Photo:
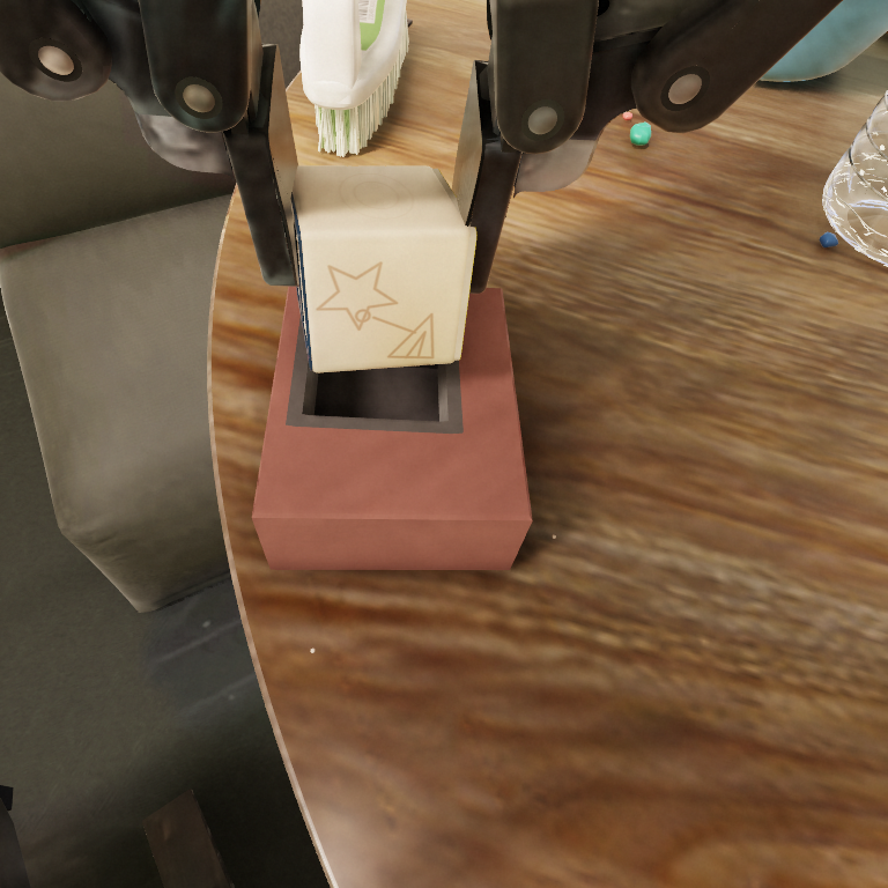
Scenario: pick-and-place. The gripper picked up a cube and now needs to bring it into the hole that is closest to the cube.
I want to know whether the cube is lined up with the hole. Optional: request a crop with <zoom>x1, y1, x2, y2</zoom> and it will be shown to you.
<zoom>190, 190, 520, 520</zoom>
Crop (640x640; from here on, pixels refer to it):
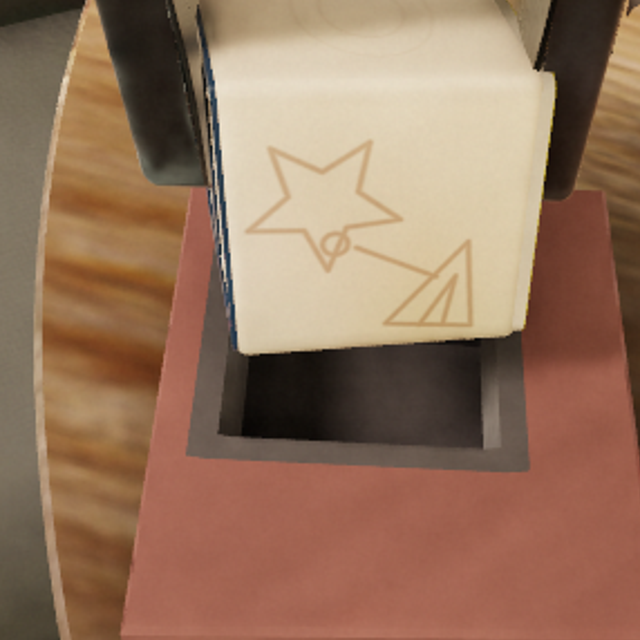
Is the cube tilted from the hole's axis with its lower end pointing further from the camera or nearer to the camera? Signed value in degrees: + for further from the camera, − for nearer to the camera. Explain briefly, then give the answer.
Lower end at (358, 269)
20 mm back along its center line: (359, 104)
If it were straight, that would be at (357, 126)
The difference has a component of 24.9 px further from the camera
At about 6.44 px/mm, that's 24.9 / 6.44 = 3.9 mm
Its tail end leans asin(3.9 / 20) = 11° that way, so its lower end points nearer to the camera
Answer: -11
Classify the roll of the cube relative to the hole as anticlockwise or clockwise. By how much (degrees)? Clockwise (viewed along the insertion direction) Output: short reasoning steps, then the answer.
Across its lower end, its midline runs from (220, 280) to (488, 260)
Matched to the hole, that would run from (220, 264) to (492, 275)
So it's rolled about 12° anticlockwise
Answer: 12 degrees anticlockwise
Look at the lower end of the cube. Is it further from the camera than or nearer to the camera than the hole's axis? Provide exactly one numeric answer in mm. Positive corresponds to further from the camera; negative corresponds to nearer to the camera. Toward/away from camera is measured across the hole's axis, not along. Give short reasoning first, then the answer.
Lower end at (358, 269), hole at (364, 338)
Gap along the axis ≈ 9.9 mm
Pushed straight in, it lands at (358, 328)
Its miss has a component of 9.7 px further from the camera
Scale that way ≈ 6.25 px/mm
Offset = 9.7 / 6.25 = 1.6 mm
Answer: 1.6
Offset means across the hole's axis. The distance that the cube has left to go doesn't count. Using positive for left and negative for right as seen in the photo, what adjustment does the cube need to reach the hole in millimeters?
-0.7 mm
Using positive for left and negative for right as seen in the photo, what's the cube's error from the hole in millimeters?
+0.7 mm
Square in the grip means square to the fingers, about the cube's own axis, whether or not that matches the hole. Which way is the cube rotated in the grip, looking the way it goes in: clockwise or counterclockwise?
counterclockwise
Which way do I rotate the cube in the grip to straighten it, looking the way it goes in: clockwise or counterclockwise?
clockwise
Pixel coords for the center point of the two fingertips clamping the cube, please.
(361, 133)
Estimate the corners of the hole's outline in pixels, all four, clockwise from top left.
(240, 239), (491, 249), (500, 448), (216, 441)
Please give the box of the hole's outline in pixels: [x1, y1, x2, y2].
[216, 239, 500, 448]
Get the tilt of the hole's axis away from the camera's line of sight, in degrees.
42
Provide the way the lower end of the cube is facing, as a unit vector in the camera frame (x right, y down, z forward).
[-0.09, 0.71, 0.70]
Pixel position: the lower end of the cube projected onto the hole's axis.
(364, 279)
